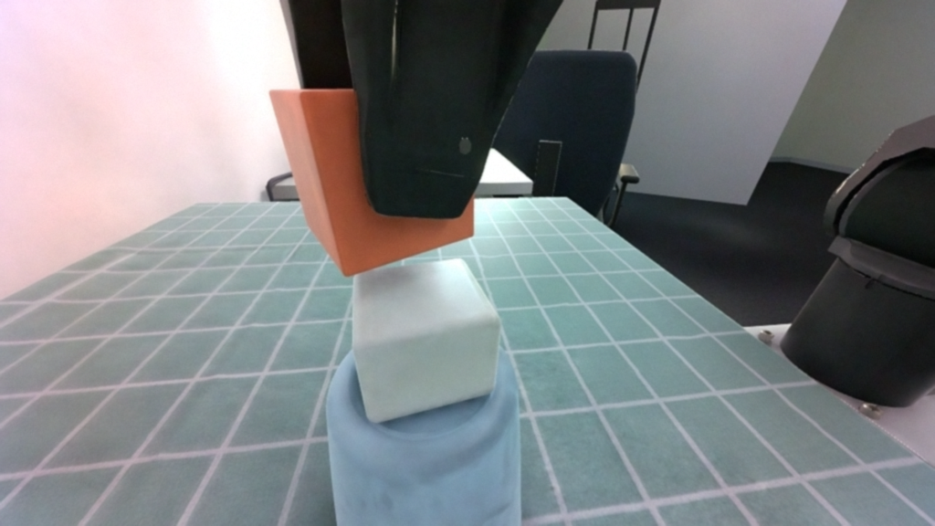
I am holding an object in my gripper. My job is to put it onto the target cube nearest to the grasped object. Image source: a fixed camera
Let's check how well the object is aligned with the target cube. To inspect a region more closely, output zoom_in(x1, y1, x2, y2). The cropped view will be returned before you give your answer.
zoom_in(260, 120, 580, 440)
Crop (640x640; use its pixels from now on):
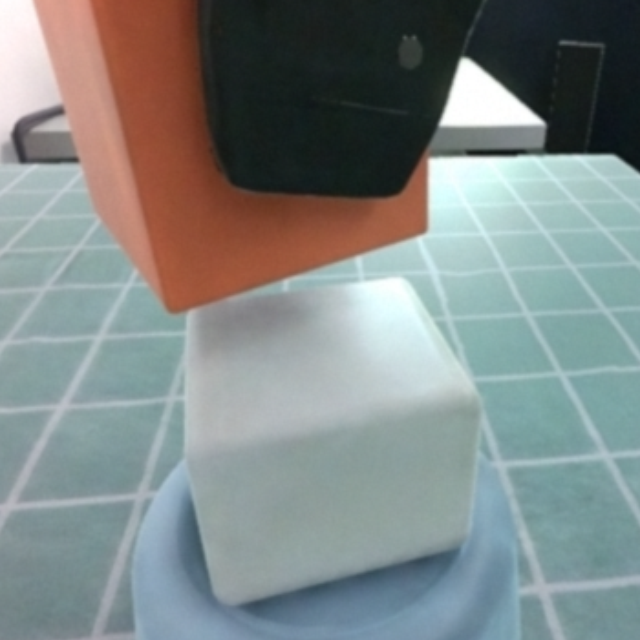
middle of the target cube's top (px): [320, 342]
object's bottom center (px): [256, 224]
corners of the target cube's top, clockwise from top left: [187, 297], [406, 270], [487, 397], [185, 454]
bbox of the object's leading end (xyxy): [94, 166, 430, 319]
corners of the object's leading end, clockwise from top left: [94, 214], [308, 166], [430, 234], [170, 319]
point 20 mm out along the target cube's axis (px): [312, 199]
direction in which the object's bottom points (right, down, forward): [0.00, 0.87, 0.50]
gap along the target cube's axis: 10.8 mm
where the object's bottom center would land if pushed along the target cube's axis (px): [263, 290]
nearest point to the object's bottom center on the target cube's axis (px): [316, 269]
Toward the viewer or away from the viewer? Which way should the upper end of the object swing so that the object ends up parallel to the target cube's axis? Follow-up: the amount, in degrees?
0°
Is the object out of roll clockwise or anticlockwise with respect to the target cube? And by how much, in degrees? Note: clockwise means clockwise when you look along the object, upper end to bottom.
anticlockwise, 19°
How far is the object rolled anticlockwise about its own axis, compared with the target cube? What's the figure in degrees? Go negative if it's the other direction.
+19
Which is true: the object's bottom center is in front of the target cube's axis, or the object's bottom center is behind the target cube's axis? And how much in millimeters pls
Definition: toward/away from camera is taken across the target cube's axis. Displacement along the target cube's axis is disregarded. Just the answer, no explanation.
behind, 15.0 mm
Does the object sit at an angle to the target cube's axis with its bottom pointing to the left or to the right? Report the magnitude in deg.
right, 2°
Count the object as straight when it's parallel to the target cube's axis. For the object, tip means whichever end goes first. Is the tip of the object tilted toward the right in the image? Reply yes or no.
yes
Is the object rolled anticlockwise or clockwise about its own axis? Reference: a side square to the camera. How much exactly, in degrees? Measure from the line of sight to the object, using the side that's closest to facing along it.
anticlockwise, 21°
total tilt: 2°
